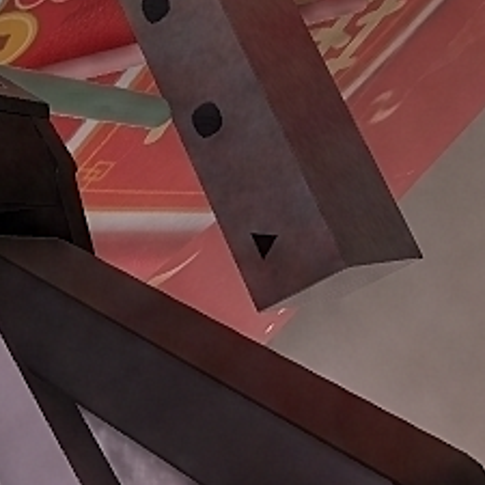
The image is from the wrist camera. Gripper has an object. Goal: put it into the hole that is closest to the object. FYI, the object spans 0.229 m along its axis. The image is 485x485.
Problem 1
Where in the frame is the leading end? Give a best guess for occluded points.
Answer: (161, 113)

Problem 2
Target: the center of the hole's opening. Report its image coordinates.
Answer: (207, 119)

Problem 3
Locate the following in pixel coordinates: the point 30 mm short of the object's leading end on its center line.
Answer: (67, 96)

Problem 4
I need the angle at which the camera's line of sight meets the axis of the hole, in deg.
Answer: 32.3°

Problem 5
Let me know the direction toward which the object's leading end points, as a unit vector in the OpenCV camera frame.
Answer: [0.61, 0.09, 0.79]

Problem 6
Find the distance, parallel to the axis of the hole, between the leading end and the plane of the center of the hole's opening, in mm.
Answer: 12.3 mm

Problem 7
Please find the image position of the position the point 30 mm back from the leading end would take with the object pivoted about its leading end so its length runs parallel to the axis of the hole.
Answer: (63, 105)

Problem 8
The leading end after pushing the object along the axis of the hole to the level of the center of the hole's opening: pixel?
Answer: (196, 115)

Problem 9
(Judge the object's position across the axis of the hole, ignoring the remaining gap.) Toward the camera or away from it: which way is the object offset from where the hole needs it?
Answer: Away

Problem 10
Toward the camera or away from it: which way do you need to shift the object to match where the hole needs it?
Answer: Toward

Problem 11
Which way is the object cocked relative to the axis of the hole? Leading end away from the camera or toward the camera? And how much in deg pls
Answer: Away, 1.2°

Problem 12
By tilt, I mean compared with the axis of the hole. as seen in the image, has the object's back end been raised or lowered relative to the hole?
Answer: it's been raised.

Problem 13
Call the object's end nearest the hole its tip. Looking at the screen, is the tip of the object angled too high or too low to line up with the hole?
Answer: Too low
